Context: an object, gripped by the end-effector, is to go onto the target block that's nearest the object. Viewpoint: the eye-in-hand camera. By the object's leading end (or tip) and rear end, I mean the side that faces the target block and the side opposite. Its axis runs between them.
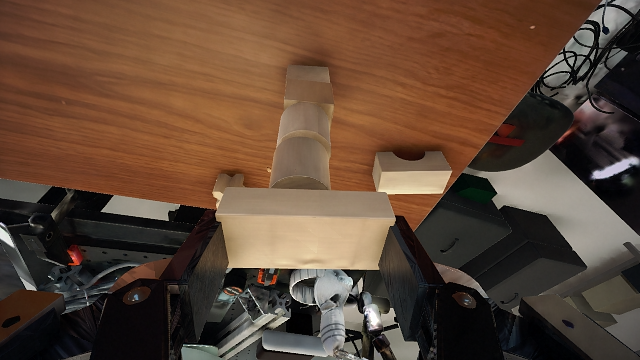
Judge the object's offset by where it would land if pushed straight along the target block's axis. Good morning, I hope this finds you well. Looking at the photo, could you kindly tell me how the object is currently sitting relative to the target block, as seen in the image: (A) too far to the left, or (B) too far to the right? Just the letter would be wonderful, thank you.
B
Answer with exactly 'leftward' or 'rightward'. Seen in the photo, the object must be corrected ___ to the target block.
leftward
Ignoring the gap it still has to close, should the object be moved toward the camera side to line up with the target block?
No
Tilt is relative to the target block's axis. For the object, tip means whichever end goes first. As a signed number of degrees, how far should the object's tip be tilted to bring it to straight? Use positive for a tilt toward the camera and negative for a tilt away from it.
+6°
